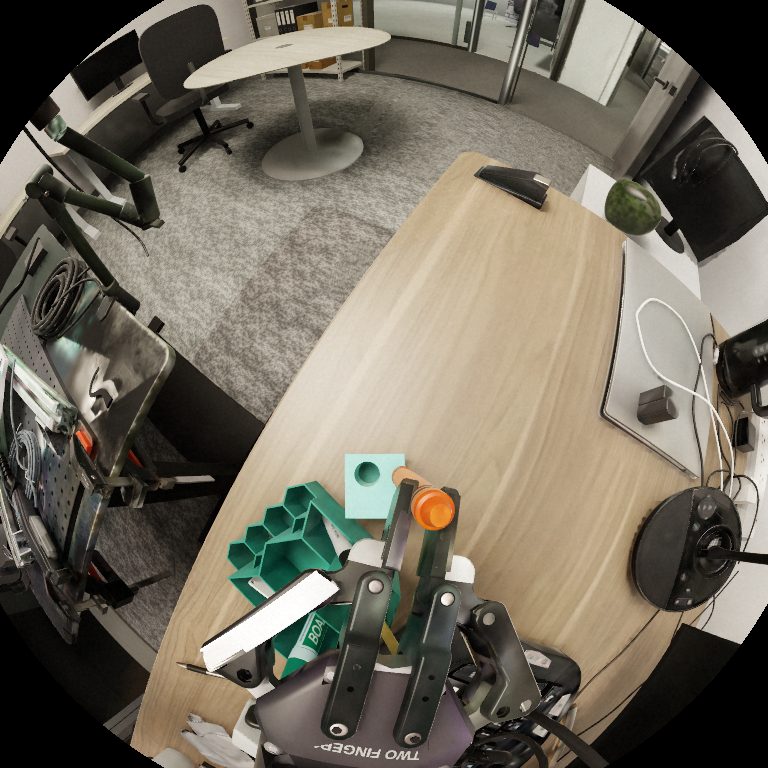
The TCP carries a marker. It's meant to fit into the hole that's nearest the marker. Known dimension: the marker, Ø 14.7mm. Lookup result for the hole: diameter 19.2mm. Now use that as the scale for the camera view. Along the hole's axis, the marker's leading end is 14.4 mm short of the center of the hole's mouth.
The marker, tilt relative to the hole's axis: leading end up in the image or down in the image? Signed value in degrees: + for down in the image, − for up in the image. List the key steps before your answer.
Leading end at [401, 476]
50 mm back along its center line: [411, 486]
If it were straight, that would be at [406, 481]
The difference has a component of 5.8 px down in the image
At about 1.84 px/mm, that's 5.8 / 1.84 = 3.2 mm
Its back end leans asin(3.2 / 50) = 4° that way, so its leading end points up in the image
Answer: -4
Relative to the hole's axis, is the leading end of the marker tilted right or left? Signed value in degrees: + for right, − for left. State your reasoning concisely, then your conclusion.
Leading end at [401, 476]
50 mm back along its center line: [411, 486]
If it were straight, that would be at [406, 481]
The difference has a component of 5.0 px right
At about 1.87 px/mm, that's 5.0 / 1.87 = 2.7 mm
Its back end leans asin(2.7 / 50) = 3° that way, so its leading end points left
Answer: -3
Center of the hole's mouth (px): [367, 474]
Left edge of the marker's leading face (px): [391, 476]
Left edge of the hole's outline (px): [354, 474]
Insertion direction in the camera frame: [0.00, 0.24, 0.97]
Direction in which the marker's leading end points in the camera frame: [-0.05, 0.18, 0.98]
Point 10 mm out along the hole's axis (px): [366, 474]
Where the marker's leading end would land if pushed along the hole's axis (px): [400, 475]
